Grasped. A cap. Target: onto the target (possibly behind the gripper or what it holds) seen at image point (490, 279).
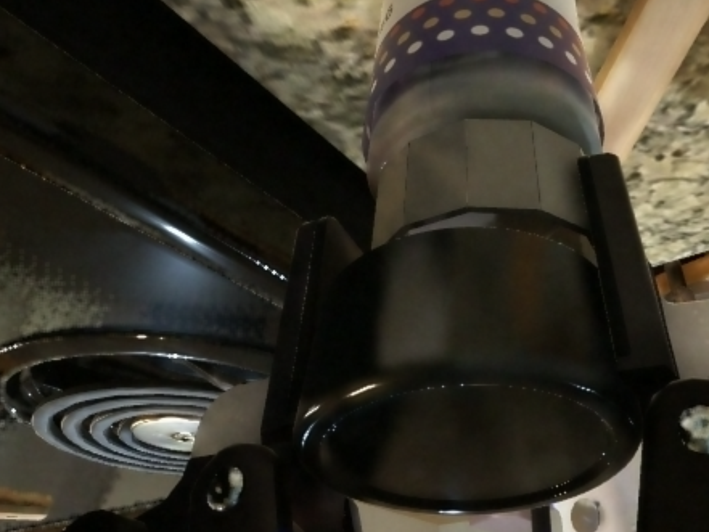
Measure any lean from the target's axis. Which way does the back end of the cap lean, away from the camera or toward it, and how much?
Toward the camera, 7 degrees.
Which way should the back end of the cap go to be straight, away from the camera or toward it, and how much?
Away from the camera, 7 degrees.
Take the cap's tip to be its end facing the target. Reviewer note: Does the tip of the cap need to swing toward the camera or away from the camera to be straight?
The tip needs to swing 7° toward the camera.
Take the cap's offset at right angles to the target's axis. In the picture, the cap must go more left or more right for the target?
More right
